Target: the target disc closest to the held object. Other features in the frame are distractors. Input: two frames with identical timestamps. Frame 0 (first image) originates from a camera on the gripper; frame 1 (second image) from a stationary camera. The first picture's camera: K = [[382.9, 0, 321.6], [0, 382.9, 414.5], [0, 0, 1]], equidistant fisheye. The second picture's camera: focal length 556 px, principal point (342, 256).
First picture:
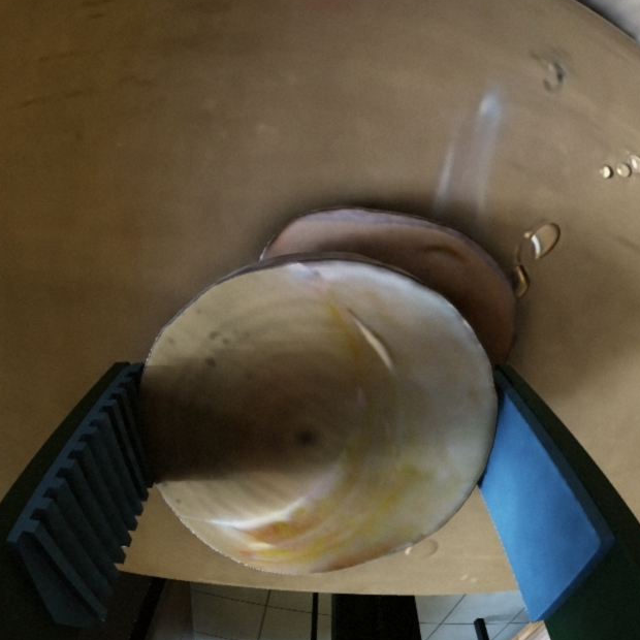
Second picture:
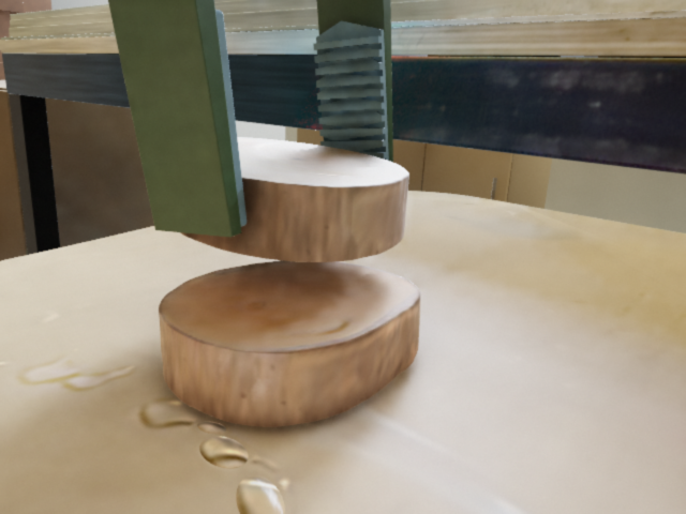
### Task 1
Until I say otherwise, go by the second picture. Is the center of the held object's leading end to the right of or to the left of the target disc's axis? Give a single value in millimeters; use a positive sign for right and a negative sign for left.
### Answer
-5

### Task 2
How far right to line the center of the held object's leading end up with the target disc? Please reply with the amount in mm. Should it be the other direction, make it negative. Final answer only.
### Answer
5

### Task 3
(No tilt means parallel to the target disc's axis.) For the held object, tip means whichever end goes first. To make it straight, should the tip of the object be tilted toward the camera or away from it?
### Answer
The tip should be tilted 2° toward the camera.

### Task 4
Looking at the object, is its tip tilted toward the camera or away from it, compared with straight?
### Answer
away

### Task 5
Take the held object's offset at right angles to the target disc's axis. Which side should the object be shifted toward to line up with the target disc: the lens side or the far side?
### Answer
the lens side

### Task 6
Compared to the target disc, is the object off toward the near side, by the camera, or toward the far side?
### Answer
Toward the far side, 24 mm.

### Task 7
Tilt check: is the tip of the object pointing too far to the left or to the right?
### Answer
left

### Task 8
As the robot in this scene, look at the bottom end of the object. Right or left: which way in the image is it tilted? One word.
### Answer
left
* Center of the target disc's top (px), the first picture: (390, 320)
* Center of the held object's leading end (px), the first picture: (317, 408)
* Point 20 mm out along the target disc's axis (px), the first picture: (404, 346)
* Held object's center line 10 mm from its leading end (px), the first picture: (315, 428)
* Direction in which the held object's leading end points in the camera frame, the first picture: [0.03, -0.42, 0.91]
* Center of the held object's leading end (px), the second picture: (283, 219)
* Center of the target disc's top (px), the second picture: (298, 295)
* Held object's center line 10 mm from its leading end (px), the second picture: (286, 186)
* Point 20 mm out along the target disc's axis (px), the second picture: (301, 222)
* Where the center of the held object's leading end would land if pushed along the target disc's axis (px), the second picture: (282, 266)
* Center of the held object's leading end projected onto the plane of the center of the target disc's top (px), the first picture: (319, 382)

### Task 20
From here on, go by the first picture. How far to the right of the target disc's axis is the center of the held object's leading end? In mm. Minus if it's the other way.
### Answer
-21

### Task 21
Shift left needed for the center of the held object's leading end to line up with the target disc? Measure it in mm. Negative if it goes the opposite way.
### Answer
-21
